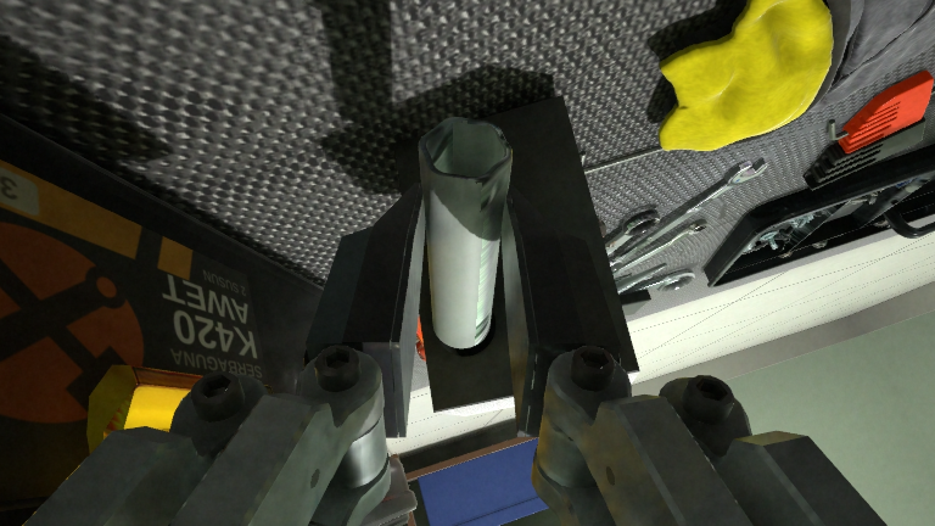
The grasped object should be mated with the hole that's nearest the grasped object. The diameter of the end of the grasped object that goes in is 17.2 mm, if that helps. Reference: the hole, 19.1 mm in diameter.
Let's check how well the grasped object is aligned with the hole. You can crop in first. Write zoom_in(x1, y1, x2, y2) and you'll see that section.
zoom_in(330, 190, 530, 390)
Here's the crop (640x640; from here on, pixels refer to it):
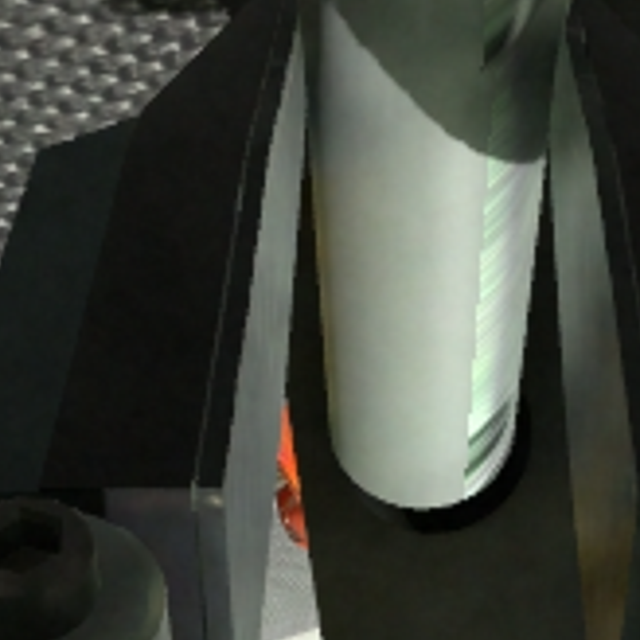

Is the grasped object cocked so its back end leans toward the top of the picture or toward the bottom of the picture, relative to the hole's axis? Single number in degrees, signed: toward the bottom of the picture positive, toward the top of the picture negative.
-17

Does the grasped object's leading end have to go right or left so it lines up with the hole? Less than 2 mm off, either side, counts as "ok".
ok

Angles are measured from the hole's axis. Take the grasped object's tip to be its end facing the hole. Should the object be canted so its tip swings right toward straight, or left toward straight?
Right

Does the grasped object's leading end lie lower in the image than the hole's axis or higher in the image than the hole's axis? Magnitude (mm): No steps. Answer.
Lower, 0.4 mm
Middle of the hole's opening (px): (435, 434)
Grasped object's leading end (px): (421, 429)
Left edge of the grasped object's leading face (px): (331, 422)
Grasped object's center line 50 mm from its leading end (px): (428, 98)
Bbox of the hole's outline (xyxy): [341, 339, 531, 533]
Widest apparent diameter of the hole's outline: 198 px
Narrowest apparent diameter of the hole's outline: 187 px
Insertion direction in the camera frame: [0.23, 0.29, 0.93]
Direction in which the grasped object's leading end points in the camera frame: [-0.02, 0.56, 0.83]
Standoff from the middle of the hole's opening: 5.3 mm
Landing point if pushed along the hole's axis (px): (434, 439)
